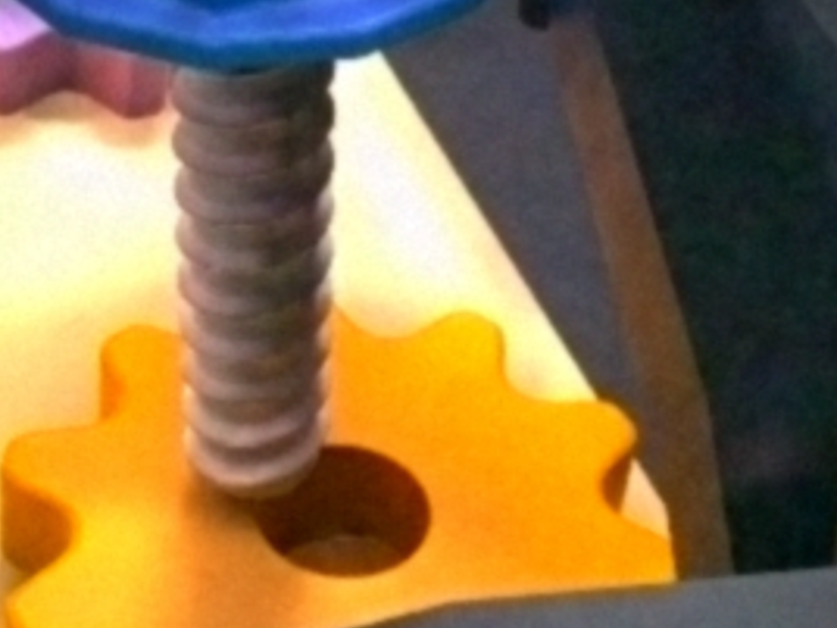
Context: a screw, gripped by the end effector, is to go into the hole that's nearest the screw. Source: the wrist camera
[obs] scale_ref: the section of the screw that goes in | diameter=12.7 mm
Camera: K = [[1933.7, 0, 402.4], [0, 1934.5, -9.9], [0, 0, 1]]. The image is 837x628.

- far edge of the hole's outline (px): [347, 445]
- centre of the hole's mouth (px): [342, 508]
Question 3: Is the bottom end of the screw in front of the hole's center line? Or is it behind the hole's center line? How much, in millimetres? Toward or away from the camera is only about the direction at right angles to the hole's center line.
behind, 2 mm
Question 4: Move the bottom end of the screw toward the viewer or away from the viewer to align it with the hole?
toward
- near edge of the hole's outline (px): [337, 576]
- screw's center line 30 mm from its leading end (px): [252, 128]
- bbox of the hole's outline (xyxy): [254, 444, 428, 576]
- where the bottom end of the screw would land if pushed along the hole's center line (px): [253, 477]
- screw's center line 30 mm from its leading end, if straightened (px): [283, 130]
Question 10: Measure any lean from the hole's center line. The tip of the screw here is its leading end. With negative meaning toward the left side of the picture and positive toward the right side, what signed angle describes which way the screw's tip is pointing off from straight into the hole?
+4°
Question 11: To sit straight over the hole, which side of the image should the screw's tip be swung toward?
Left
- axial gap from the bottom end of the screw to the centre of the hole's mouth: 3 mm
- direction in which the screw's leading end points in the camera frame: [-0.03, 0.86, 0.51]
